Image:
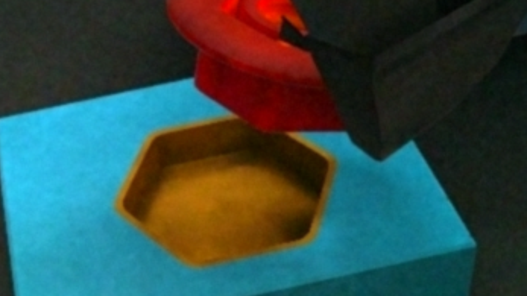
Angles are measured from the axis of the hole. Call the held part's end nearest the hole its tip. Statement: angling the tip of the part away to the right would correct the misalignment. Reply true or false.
true
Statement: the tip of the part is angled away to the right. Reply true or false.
false
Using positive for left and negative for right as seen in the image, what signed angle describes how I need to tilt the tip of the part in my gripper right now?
-13°
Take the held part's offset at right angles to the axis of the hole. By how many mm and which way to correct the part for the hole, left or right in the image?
9.4 mm left
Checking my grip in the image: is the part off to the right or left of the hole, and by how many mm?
Right, 9.4 mm
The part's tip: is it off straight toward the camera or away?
Toward, by 8°.
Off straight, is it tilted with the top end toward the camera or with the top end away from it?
Top away
